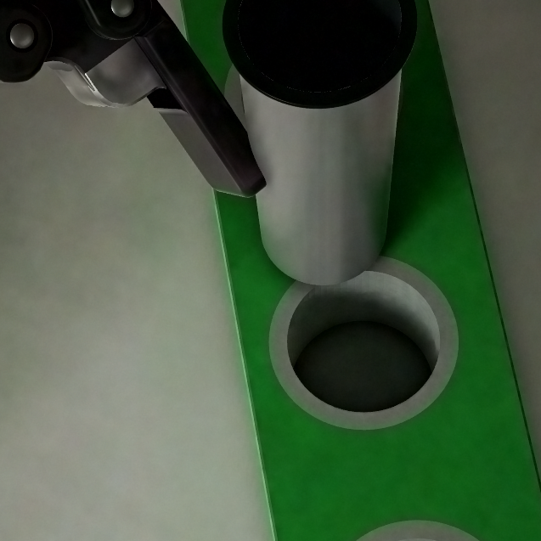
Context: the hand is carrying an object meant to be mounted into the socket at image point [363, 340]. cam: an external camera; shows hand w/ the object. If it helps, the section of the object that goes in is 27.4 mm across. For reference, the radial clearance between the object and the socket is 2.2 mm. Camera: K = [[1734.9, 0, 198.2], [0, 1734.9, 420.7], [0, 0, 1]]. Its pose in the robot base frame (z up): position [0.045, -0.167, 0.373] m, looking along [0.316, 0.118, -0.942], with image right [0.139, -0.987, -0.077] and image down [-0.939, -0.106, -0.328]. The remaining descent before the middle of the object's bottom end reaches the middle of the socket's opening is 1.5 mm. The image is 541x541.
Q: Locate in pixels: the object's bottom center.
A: (323,229)
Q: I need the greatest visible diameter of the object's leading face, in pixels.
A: 126 px
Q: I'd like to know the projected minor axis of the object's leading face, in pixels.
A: 113 px
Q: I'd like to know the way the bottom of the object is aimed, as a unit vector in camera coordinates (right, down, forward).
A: [0.08, 0.32, 0.94]
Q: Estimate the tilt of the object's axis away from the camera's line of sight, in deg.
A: 25°
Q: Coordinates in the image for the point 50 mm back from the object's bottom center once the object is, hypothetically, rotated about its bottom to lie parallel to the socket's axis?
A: (320,112)
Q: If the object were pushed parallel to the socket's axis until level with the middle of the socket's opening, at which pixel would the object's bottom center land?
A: (323,232)
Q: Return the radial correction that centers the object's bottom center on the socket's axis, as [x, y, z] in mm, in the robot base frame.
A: [-23.8, -11.1, 0.0]
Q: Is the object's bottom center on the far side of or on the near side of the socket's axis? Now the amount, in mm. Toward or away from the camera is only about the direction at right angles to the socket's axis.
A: Far side, 25 mm
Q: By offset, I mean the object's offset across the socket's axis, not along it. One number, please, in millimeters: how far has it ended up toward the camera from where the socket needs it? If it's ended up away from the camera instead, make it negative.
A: -25 mm
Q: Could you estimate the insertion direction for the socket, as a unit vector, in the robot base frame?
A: [0.00, 0.00, -1.00]
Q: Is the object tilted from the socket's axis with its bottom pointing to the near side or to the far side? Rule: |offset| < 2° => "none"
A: none
